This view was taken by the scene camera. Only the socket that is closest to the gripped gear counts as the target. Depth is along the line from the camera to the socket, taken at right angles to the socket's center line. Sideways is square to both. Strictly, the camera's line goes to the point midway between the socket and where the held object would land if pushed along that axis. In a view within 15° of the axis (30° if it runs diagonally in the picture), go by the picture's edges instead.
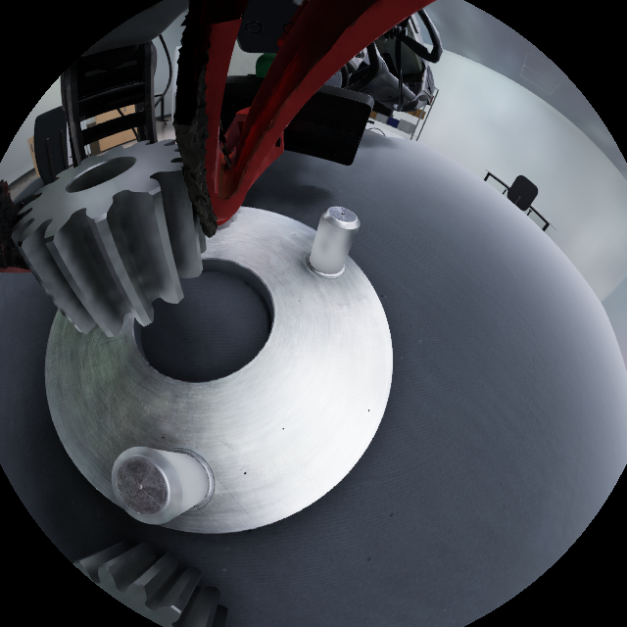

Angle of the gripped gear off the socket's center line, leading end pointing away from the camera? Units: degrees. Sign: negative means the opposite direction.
0
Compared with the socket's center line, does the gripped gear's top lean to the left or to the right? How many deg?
1° right
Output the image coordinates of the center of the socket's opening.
(200, 309)
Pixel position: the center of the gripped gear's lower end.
(128, 264)
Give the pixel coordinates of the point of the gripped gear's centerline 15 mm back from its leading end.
(111, 214)
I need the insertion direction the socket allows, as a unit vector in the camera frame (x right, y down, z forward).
[-0.21, 0.57, 0.79]
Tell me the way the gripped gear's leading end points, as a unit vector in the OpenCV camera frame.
[-0.22, 0.58, 0.79]
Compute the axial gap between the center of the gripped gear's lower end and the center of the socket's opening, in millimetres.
27
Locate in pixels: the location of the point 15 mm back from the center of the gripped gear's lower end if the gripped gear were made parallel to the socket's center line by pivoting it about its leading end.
(110, 215)
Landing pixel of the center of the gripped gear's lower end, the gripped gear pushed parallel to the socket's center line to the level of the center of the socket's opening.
(157, 322)
